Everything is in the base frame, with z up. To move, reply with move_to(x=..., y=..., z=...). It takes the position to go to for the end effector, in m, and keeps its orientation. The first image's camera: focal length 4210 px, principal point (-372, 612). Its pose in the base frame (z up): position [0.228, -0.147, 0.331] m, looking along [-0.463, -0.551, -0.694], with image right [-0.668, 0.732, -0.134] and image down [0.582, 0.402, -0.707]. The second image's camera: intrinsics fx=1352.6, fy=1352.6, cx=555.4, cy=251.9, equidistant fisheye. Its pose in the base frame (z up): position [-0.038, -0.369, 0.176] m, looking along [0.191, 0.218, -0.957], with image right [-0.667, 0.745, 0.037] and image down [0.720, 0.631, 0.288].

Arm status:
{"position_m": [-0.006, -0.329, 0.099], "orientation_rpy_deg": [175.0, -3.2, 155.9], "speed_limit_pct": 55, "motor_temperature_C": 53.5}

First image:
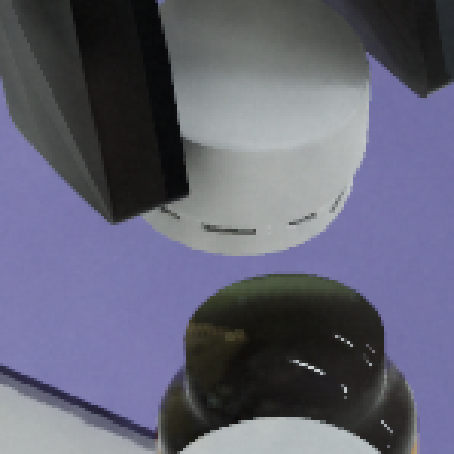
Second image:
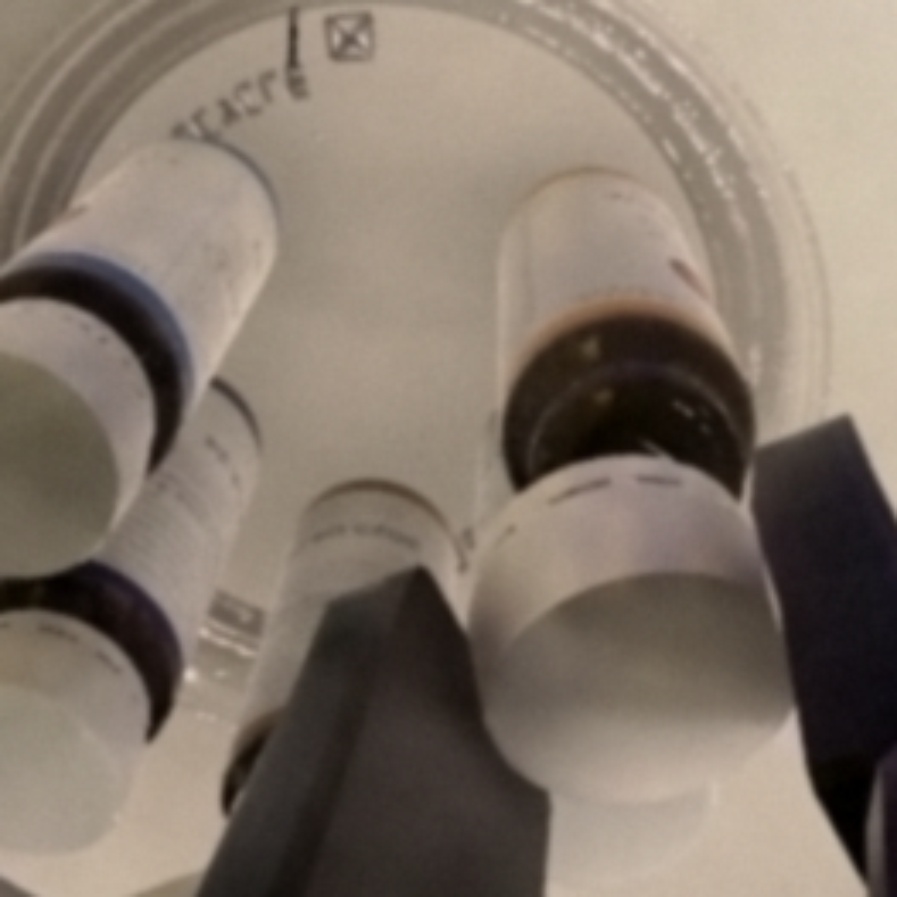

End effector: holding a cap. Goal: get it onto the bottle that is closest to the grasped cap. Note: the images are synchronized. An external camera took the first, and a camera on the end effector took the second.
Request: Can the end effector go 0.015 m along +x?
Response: move_to(x=0.009, y=-0.329, z=0.099)

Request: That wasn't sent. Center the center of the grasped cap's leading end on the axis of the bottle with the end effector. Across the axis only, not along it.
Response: move_to(x=-0.007, y=-0.325, z=0.099)
